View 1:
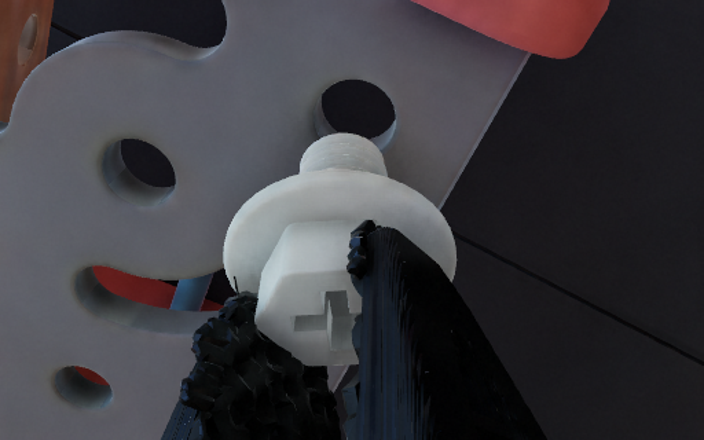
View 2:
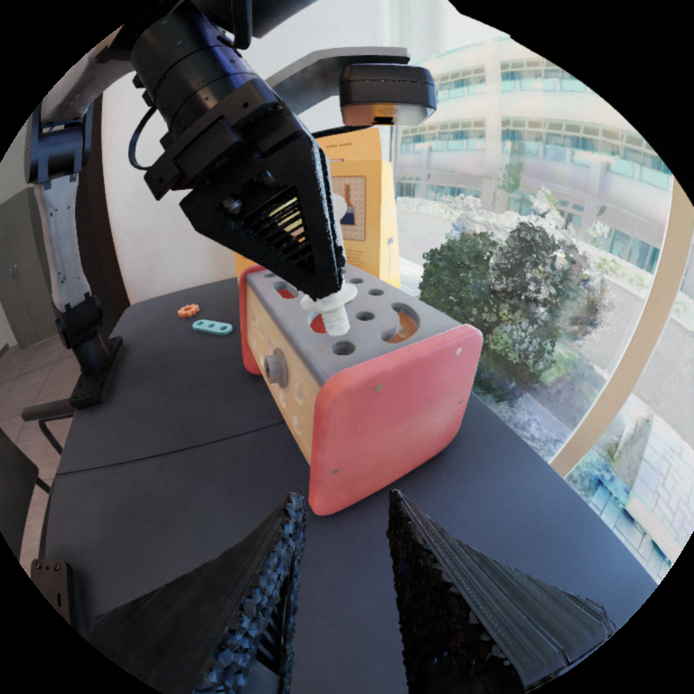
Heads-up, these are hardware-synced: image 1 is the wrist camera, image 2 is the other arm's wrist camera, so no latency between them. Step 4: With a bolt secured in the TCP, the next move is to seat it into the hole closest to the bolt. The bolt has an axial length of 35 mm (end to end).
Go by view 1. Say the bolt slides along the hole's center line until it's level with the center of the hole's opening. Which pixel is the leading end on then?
(352, 137)
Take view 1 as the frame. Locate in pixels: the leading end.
(344, 160)
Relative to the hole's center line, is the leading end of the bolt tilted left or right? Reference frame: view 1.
left
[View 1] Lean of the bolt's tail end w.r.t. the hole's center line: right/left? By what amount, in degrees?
10° right
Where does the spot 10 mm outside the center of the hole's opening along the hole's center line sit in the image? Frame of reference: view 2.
(343, 334)
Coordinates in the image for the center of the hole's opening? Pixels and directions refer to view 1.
(354, 120)
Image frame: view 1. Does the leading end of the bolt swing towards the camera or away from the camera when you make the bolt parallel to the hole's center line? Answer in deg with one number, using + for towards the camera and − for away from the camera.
-10
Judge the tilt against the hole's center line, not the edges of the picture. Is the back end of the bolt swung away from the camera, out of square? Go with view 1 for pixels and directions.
Yes
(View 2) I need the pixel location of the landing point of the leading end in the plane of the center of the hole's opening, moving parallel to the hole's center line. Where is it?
(339, 345)
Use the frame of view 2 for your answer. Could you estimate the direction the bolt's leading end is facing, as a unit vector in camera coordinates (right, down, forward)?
[0.23, 0.83, 0.51]
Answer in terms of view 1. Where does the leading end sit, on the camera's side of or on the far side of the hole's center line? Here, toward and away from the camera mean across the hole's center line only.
far side
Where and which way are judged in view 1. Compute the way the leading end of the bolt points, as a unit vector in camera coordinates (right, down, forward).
[0.01, -0.68, 0.73]
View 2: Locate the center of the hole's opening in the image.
(343, 348)
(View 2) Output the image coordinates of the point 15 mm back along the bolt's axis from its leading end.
(333, 310)
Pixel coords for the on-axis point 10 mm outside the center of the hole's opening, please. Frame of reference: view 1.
(347, 141)
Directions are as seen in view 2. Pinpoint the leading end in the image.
(339, 331)
